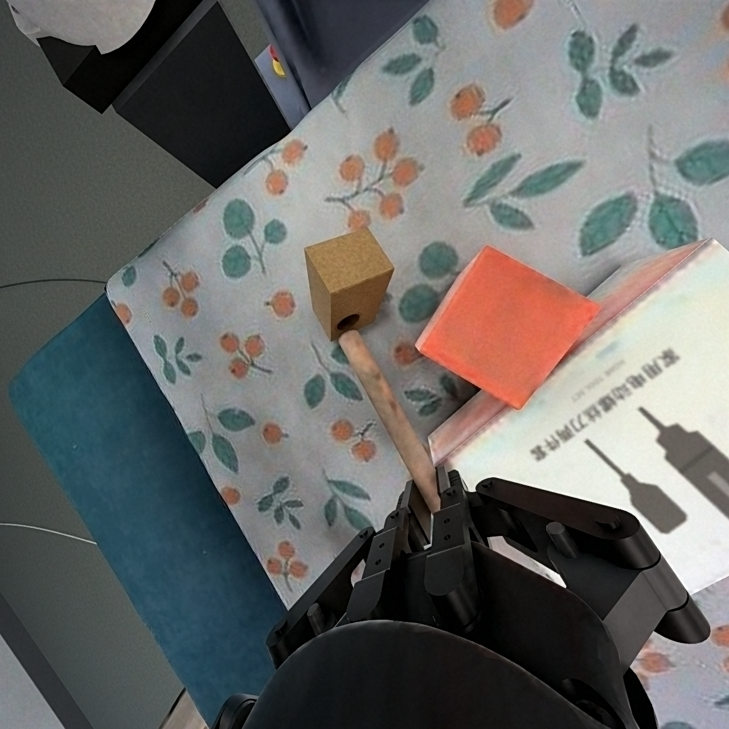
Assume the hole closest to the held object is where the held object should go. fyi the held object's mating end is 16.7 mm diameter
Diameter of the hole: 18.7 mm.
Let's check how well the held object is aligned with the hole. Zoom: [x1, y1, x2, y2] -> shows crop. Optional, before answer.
[290, 290, 410, 410]
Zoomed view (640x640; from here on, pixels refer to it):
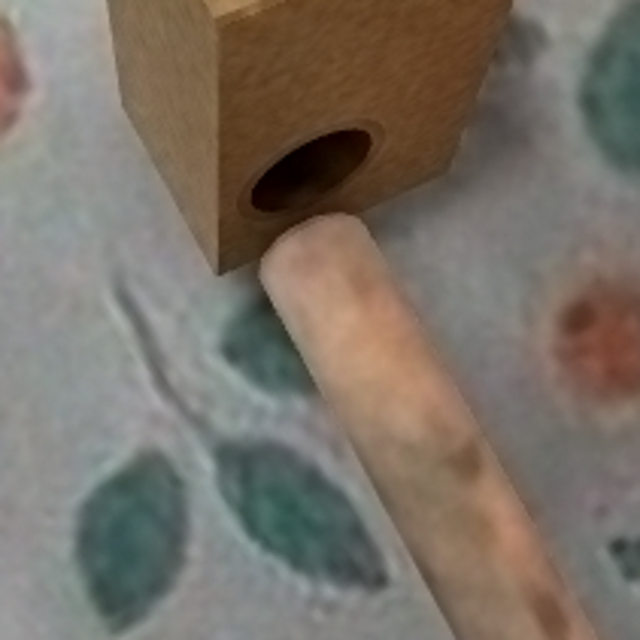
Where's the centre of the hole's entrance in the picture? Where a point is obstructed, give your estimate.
(311, 171)
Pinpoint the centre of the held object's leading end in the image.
(299, 229)
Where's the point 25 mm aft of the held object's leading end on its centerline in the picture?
(383, 381)
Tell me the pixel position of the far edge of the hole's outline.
(323, 193)
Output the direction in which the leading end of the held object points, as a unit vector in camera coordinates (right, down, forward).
[-0.48, -0.87, 0.15]
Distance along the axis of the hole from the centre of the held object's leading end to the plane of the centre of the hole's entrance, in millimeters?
3 mm
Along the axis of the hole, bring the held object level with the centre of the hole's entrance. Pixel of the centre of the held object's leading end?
(288, 210)
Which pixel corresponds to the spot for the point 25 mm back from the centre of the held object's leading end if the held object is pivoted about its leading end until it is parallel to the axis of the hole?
(384, 379)
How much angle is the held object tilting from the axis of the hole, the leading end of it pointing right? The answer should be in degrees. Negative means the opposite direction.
1
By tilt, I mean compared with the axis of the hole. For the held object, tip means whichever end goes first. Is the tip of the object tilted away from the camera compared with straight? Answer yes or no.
no
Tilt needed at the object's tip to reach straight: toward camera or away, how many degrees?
Away, 3°
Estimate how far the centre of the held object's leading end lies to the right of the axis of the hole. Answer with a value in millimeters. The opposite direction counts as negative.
-5
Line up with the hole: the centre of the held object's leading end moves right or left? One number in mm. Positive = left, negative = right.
-5
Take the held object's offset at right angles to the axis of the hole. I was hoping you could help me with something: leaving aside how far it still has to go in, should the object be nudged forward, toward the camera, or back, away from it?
forward
